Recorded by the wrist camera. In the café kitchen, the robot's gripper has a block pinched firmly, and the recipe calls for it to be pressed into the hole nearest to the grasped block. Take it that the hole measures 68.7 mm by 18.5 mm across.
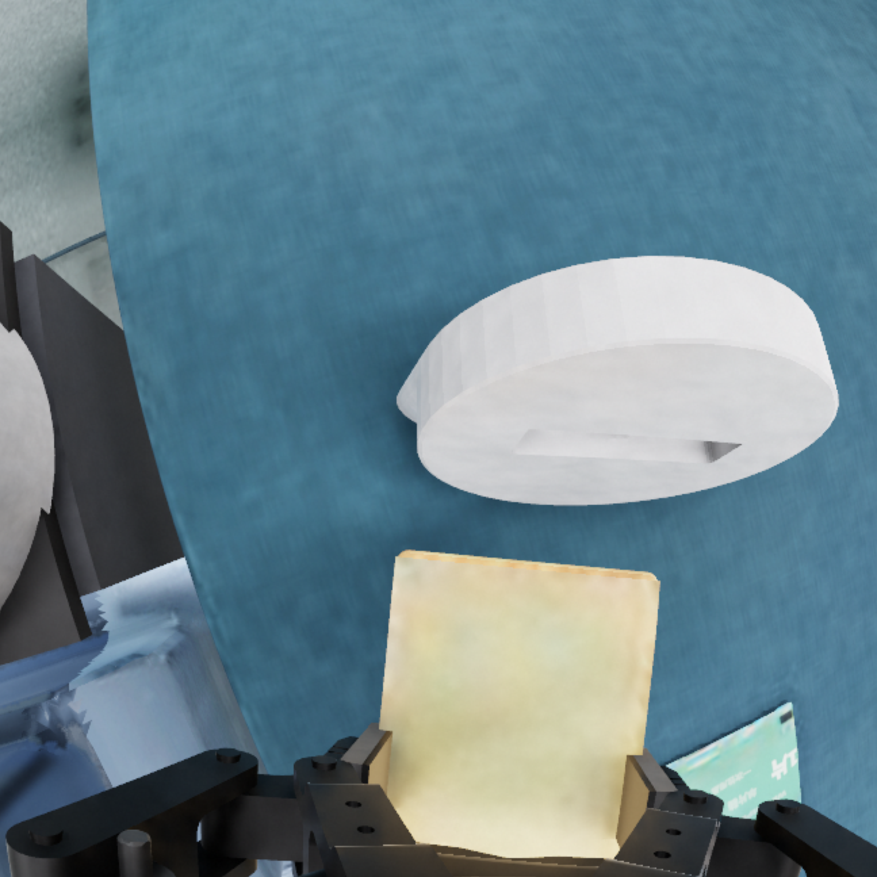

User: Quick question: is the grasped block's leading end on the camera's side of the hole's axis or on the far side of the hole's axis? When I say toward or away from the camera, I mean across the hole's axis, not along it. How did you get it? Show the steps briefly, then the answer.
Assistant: Leading end at (529, 560), hole at (631, 447)
Gap along the axis ≈ 32.6 mm
Pushed straight in, it lands at (520, 444)
Its miss has a component of 14.6 px towards the camera
Scale that way ≈ 1.24 px/mm
Offset = 14.6 / 1.24 = 11.8 mm
Answer: Camera's side

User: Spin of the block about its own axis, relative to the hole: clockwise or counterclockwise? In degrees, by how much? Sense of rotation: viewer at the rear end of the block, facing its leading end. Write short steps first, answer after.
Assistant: Across its leading end, its midline runs from (405, 547) to (651, 571)
Matched to the hole, that would run from (404, 545) to (640, 572)
So it's rolled about 16° counterclockwise
Answer: 16° counterclockwise

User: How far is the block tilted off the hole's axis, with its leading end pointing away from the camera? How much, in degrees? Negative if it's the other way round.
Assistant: -6

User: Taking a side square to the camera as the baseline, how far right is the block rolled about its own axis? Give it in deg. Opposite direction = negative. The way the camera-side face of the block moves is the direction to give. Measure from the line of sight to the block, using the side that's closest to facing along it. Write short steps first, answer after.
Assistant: Across its leading end, its midline runs from (405, 547) to (651, 571)
Square to the camera, that would run from (406, 548) to (652, 571)
So it's rolled about 1° right
Answer: 1

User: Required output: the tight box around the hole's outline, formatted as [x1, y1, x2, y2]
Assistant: [509, 429, 742, 463]

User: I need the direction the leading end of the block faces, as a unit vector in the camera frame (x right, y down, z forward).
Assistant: [0.10, -0.99, 0.12]
